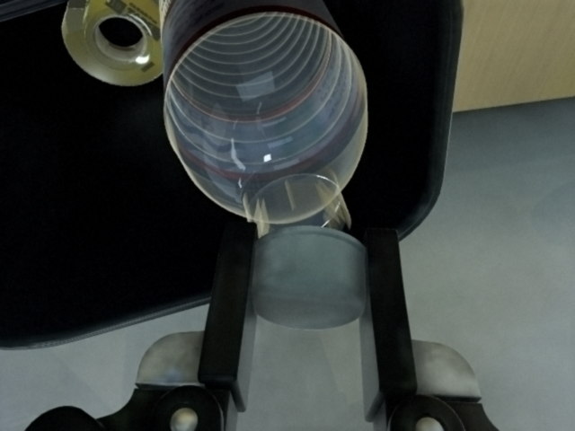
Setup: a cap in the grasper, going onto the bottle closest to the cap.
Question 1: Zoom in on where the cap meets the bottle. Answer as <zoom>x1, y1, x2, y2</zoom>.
<zoom>200, 180, 370, 350</zoom>
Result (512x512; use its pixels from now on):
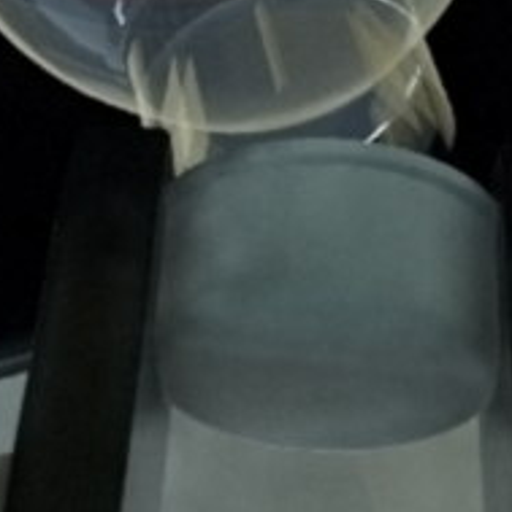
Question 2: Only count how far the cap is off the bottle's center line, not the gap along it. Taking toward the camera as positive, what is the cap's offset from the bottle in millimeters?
-1.9 mm
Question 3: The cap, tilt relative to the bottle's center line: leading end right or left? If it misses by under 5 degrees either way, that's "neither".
Right
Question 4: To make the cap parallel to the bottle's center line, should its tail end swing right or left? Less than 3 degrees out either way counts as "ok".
Right
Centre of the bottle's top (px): (307, 165)
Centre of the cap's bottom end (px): (326, 244)
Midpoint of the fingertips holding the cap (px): (325, 201)
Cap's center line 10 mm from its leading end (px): (323, 356)
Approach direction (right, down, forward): [-0.20, -0.75, 0.63]
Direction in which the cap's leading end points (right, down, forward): [0.06, -0.79, 0.61]
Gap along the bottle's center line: 6.6 mm
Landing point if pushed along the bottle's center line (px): (308, 179)
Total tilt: 15 degrees
